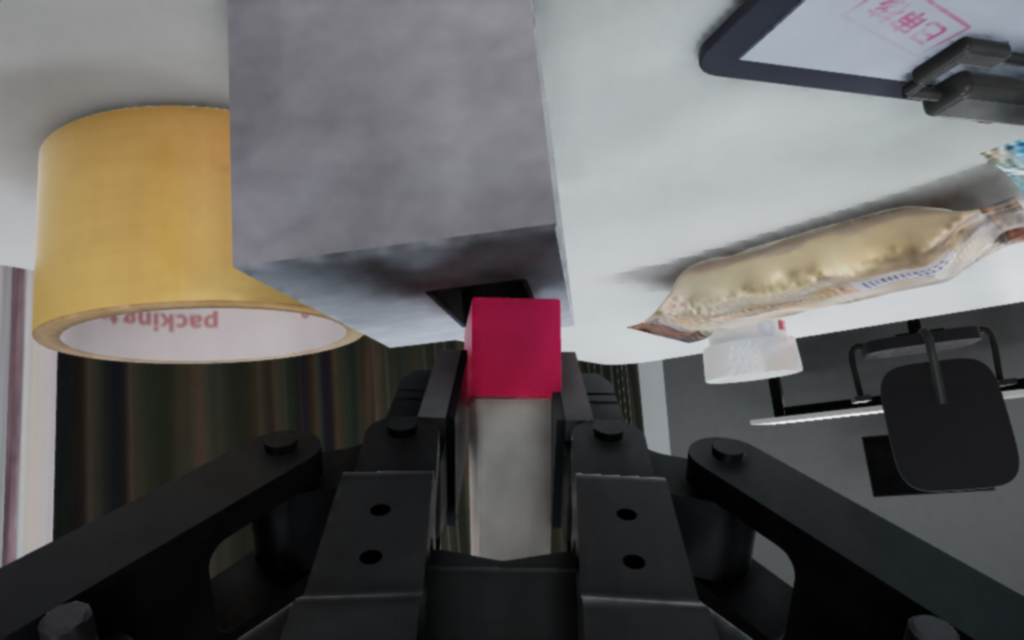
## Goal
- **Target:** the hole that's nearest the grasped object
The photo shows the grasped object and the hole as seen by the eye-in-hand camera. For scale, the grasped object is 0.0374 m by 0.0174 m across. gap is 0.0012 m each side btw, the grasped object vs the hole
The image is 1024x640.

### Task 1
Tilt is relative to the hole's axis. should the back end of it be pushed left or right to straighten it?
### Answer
right
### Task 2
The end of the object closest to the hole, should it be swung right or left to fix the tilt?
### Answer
It should be swung left.
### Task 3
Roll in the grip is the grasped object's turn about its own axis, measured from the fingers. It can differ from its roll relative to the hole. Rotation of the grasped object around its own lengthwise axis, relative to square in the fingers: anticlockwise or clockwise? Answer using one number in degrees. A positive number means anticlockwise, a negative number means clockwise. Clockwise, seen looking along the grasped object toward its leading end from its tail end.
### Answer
-6
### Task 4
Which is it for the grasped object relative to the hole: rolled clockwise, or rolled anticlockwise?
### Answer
Clockwise
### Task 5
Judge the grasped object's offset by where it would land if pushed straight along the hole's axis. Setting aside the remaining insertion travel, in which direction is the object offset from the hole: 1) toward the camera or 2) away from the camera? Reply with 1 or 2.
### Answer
1
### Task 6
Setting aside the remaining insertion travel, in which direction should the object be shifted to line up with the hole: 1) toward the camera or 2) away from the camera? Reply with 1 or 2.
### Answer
2
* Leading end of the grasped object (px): (507, 317)
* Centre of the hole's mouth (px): (490, 306)
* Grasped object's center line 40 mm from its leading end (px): (506, 503)
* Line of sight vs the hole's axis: 77 deg
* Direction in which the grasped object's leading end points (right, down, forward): [0.00, -0.98, 0.20]
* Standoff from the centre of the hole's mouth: 5.7 mm
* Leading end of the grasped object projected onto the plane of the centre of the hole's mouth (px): (504, 291)
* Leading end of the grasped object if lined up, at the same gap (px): (492, 329)
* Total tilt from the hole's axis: 6 deg
